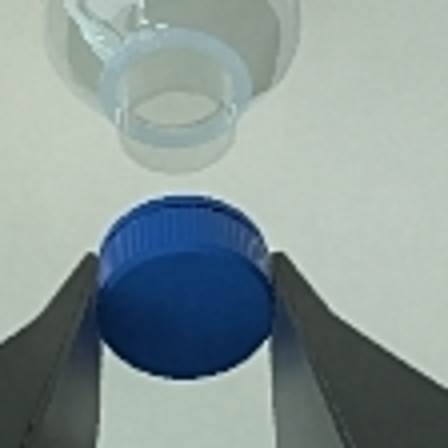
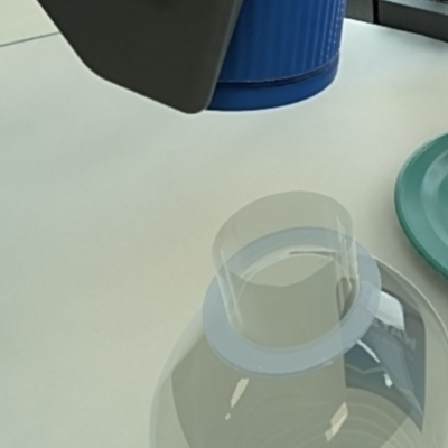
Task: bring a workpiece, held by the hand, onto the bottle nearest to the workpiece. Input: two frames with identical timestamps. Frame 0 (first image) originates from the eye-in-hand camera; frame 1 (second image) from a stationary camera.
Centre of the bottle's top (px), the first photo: [177, 131]
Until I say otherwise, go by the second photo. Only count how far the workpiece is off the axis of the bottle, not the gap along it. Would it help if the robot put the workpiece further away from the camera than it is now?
No
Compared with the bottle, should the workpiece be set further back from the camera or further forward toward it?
Further forward
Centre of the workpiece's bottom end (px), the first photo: [183, 265]
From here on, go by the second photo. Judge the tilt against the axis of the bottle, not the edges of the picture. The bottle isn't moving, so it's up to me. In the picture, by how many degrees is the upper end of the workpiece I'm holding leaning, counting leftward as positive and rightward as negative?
-11°
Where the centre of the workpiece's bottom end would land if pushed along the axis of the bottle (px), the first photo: [177, 143]
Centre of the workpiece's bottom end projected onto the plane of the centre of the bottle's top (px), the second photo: [265, 234]
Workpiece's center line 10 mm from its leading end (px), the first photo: [185, 299]
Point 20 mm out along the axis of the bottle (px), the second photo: [266, 134]
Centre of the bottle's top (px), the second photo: [284, 235]
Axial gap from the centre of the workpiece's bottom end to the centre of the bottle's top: 32.7 mm
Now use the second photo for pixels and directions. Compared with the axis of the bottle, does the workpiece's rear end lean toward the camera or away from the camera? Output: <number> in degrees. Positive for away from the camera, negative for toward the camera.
-5
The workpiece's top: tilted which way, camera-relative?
Toward the camera.
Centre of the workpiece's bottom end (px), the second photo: [230, 57]
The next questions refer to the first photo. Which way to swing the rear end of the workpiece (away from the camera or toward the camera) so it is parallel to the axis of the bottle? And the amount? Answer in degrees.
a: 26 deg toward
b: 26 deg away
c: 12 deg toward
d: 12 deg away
d
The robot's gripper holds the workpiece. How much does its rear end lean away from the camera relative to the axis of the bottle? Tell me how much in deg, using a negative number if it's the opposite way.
-12
